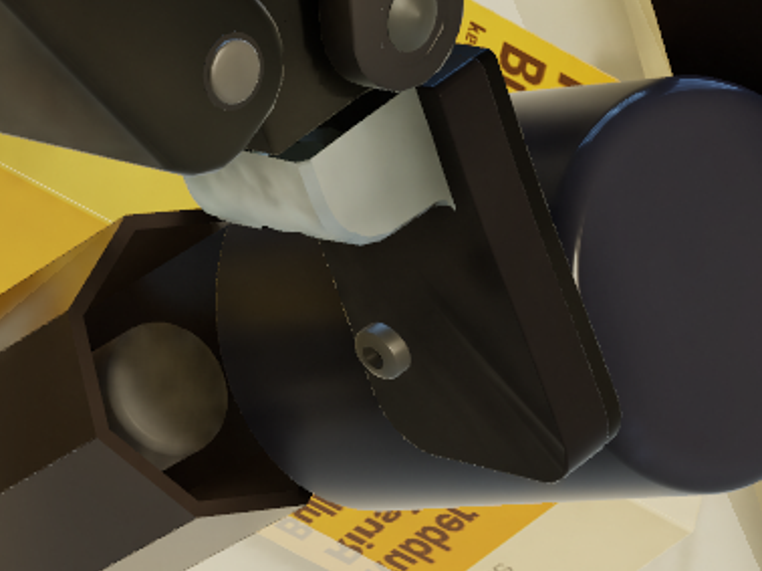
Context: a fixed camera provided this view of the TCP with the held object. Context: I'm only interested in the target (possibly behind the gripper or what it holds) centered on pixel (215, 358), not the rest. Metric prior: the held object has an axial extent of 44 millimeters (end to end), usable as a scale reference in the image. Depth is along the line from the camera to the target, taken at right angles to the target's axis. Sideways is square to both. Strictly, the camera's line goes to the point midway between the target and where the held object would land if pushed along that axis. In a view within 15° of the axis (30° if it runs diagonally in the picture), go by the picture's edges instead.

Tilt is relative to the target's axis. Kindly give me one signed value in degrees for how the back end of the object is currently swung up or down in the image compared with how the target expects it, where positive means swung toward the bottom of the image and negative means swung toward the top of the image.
+16.0°

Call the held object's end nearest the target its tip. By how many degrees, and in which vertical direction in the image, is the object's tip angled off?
16.0° up

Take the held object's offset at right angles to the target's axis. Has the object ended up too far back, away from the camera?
Yes

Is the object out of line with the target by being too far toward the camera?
No

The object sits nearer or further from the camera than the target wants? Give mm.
Further, 13 mm.
